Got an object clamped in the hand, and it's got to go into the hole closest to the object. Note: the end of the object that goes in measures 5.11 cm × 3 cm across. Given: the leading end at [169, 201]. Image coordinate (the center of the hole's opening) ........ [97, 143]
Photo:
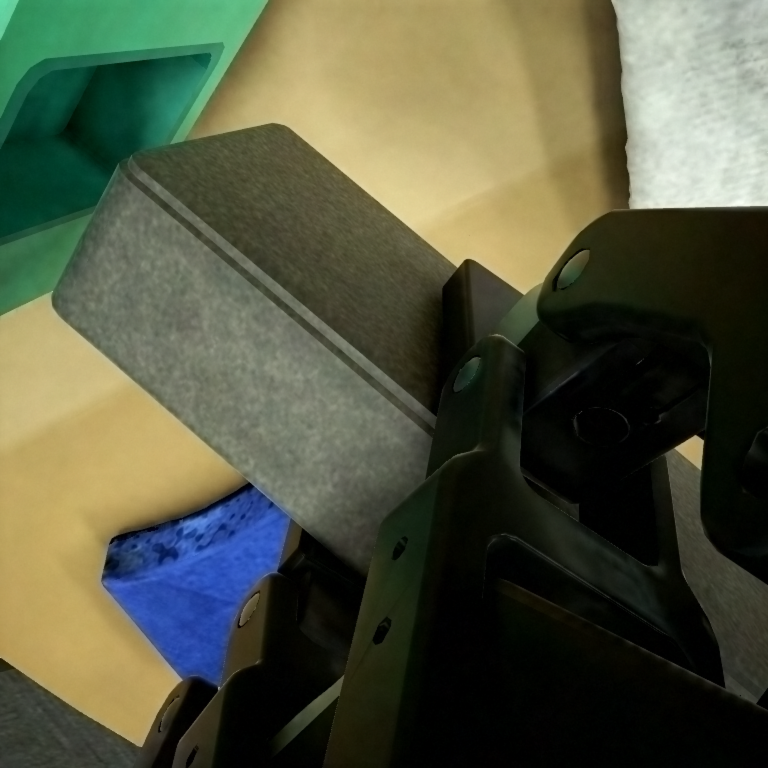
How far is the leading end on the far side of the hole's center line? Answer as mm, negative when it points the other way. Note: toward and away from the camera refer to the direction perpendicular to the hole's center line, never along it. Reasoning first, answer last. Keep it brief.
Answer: Leading end at [169, 201], hole at [97, 143]
Gap along the axis ≈ 14.9 mm
Pushed straight in, it lands at [98, 143]
Its miss has a component of 0.2 px to the far side
Scale that way ≈ 2.28 px/mm
Offset = 0.2 / 2.28 = 0.1 mm
So: 0.1
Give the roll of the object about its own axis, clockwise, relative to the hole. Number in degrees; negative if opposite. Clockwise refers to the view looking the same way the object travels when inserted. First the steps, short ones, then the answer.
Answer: Across its leading end, its midline runs from [132, 267] to [209, 128]
Matched to the hole, that would run from [131, 267] to [210, 128]
So it's rolled about 1° counterclockwise
So: -1
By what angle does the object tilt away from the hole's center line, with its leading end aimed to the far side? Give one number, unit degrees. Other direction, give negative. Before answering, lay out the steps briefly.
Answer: If it were straight, the object would be seen about 75° from end-on
It's seen about 71° from end-on
Its back end leans 75 - 71 = 4° to the near side, so its leading end points to the far side
So: 4
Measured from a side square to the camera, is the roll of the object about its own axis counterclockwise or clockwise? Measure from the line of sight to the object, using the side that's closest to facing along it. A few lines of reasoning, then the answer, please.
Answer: Across its leading end, its midline runs from [132, 267] to [209, 128]
Square to the camera, that would run from [113, 269] to [225, 133]
So it's rolled about 28° counterclockwise
So: Counterclockwise
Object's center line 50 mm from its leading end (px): [402, 394]
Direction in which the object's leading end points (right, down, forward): [-0.77, -0.64, 0.03]
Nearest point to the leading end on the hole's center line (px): [168, 202]
